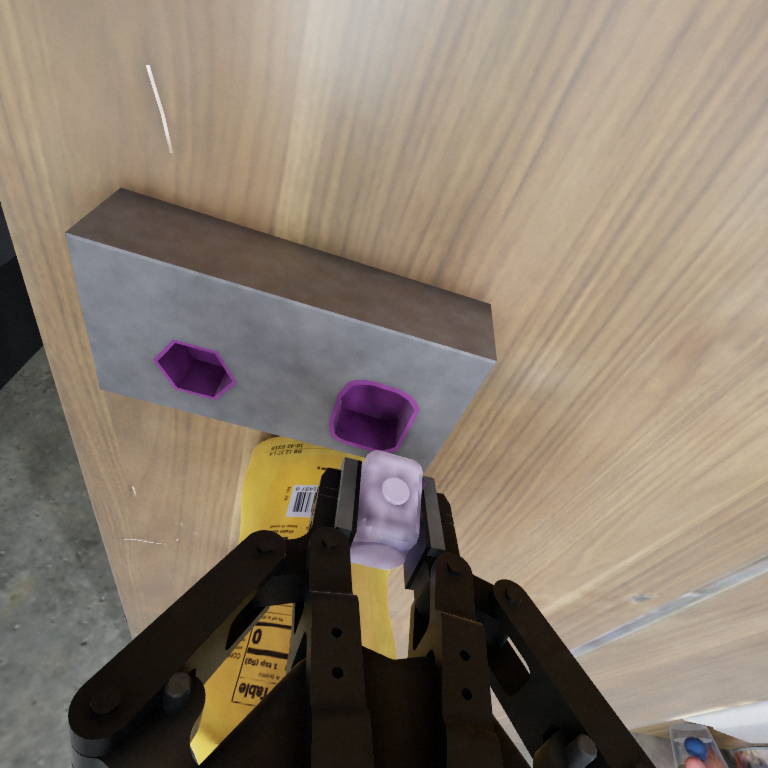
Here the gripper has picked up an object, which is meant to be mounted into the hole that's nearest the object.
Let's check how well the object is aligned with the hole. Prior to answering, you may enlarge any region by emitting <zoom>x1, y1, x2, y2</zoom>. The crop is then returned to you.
<zoom>230, 320, 520, 610</zoom>
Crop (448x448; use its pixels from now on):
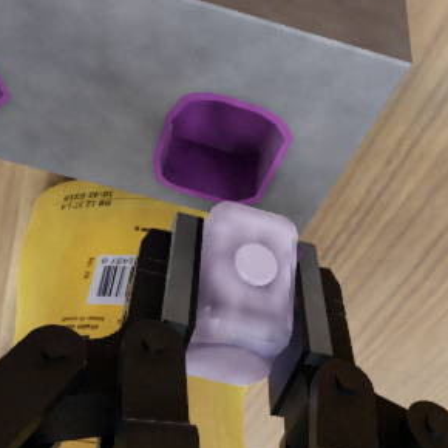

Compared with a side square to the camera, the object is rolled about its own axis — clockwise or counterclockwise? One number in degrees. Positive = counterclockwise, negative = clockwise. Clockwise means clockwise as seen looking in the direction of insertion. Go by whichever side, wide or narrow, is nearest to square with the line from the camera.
-14

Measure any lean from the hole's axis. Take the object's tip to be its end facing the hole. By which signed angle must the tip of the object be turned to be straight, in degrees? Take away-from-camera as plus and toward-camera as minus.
+4°
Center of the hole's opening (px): [218, 153]
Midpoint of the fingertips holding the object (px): [234, 272]
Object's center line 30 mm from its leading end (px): [228, 349]
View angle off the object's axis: 59°
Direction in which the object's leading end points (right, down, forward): [0.10, -0.74, 0.66]
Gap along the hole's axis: 24.3 mm
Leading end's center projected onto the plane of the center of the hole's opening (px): [249, 161]
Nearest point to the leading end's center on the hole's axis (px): [207, 225]
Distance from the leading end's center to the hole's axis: 8.9 mm
